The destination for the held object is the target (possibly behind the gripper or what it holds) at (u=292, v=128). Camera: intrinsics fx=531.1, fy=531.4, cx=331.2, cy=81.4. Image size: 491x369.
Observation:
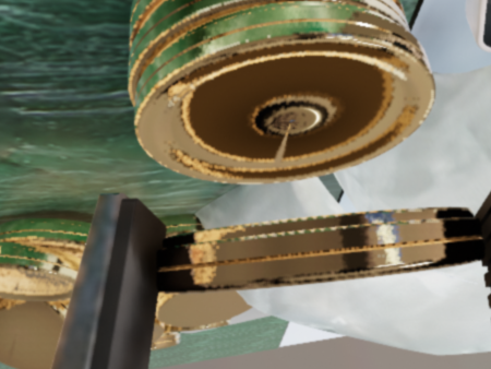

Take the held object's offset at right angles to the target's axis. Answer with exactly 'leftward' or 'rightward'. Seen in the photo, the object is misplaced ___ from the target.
rightward

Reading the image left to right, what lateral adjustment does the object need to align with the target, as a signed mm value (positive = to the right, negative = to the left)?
-3.1 mm

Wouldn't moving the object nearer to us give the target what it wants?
Yes

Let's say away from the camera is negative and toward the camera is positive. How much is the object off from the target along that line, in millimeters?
-6.7 mm

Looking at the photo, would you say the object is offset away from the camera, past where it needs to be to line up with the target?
Yes

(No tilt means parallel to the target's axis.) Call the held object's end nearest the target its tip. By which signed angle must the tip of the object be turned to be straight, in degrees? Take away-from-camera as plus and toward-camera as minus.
+13°

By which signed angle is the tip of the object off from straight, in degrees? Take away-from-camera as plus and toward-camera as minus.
-13°

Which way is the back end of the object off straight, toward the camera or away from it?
Away from the camera, by 13°.

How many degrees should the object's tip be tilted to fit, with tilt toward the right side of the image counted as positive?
-4°

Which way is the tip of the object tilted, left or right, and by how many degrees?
Right, 4 degrees
